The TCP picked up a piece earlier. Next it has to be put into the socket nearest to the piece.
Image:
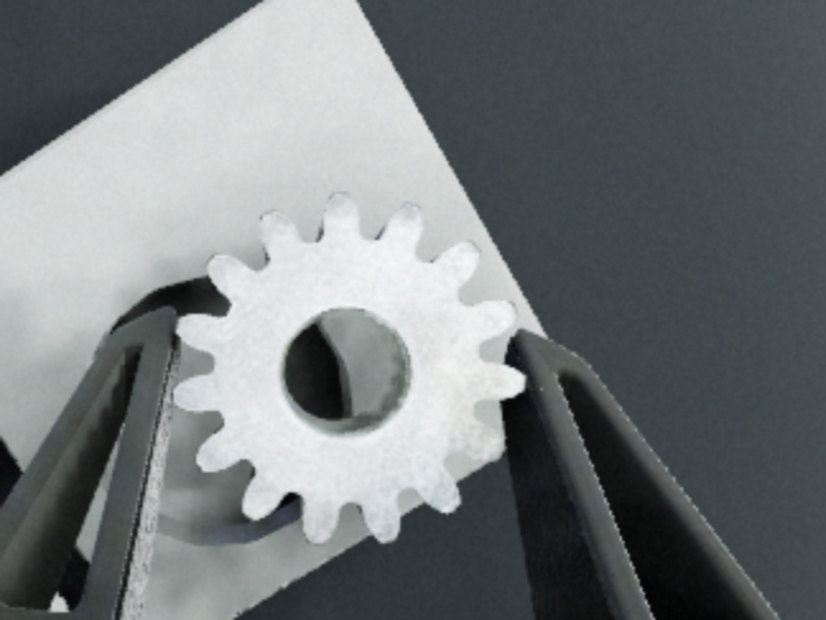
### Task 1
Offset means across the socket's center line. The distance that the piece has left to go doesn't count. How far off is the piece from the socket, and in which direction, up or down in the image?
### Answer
9 mm up
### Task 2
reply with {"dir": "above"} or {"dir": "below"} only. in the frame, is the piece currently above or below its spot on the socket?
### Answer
{"dir": "above"}
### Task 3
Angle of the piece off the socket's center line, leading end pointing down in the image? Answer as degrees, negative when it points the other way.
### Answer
6
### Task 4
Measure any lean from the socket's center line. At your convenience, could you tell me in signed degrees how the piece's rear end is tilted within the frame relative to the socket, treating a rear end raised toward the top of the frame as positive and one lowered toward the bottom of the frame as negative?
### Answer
+6°
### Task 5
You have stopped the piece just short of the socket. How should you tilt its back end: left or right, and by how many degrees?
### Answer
Right, 5°
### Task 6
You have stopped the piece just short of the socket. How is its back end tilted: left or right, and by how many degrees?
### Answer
Left, 5°
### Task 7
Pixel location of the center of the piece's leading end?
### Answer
(334, 369)
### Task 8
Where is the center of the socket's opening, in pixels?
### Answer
(216, 414)
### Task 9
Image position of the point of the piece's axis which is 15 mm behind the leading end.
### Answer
(340, 371)
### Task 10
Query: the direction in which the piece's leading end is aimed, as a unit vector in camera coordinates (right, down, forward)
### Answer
[0.06, -0.07, 1.00]
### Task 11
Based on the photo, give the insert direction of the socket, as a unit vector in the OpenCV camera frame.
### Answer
[-0.02, -0.17, 0.98]
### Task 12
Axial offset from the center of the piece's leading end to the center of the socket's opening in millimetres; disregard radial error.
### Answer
Unclear when looking along the axis: about 6 to 22 mm. A side view would help.
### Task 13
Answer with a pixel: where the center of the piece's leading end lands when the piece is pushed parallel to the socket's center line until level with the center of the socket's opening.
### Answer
(320, 357)
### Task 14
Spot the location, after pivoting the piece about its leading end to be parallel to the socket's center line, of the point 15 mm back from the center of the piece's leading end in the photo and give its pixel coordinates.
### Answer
(349, 383)
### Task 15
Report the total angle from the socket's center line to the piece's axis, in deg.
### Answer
8°
